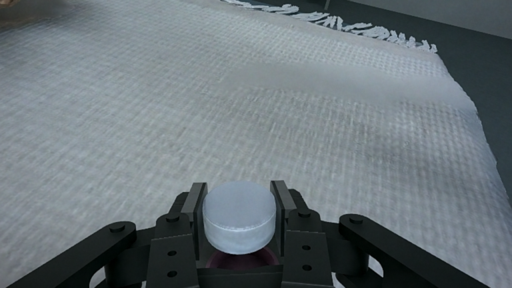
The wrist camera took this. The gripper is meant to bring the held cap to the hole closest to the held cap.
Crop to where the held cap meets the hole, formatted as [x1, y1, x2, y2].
[180, 158, 310, 288]
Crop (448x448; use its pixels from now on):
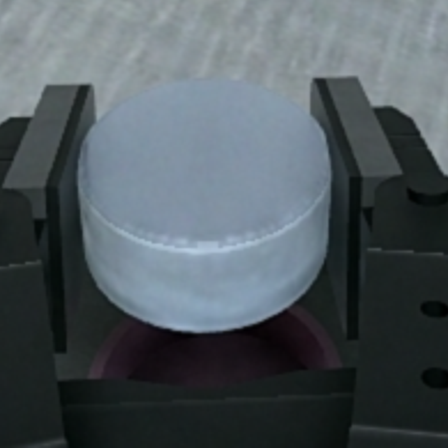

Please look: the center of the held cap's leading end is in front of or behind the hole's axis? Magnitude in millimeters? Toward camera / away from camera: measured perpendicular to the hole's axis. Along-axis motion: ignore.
behind, 3 mm

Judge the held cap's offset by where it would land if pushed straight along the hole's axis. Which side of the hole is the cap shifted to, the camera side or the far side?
The far side, 3 mm.

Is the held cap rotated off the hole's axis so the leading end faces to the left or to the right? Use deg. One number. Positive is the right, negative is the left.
-2
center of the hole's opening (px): (215, 381)
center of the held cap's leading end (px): (206, 238)
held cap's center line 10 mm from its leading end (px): (205, 186)
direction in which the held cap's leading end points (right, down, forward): [-0.01, 0.87, 0.50]
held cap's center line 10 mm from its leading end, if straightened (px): (203, 185)
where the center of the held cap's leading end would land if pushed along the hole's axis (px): (214, 367)
